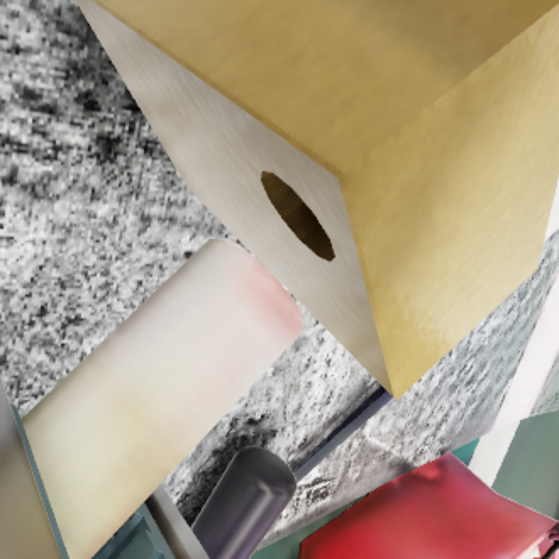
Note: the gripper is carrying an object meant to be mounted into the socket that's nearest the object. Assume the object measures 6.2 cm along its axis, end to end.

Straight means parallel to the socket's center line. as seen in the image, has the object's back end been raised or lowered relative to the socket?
it's been lowered.

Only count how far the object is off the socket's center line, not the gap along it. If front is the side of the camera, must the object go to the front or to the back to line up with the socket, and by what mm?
To the back, 15.5 mm.

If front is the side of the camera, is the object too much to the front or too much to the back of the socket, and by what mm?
Too much to the front, 15.5 mm.

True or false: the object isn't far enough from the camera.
True
